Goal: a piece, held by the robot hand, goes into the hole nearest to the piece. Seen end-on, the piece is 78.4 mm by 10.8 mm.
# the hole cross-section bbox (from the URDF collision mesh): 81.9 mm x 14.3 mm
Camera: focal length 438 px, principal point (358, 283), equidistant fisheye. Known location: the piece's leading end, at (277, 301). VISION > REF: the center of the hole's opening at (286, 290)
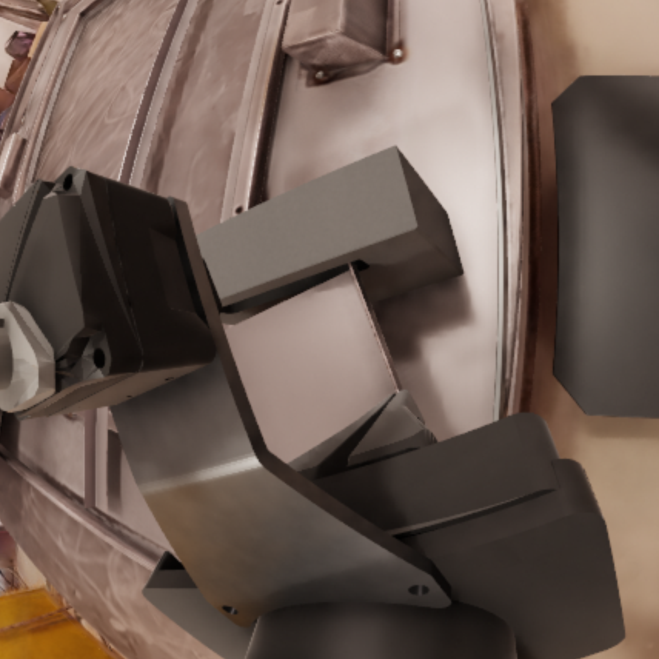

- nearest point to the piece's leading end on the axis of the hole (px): (288, 302)
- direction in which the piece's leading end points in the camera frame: [-0.34, -0.90, 0.26]
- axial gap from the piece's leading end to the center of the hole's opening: 6 mm
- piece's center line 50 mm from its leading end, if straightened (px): (294, 413)
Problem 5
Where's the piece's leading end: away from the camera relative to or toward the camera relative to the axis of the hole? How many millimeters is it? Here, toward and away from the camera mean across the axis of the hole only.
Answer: Unclear from this view: somewhere between 6 mm toward and 4 mm away. I'd look again from closer, or from another side.
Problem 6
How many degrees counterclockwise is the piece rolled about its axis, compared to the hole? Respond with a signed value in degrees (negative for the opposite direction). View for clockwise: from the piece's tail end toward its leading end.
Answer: -4
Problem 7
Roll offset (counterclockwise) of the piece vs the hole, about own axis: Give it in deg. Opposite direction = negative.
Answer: -4
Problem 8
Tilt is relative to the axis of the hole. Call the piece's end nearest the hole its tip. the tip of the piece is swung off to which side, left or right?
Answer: left
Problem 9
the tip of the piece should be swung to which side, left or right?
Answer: right
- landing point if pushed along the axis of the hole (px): (275, 288)
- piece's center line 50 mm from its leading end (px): (313, 409)
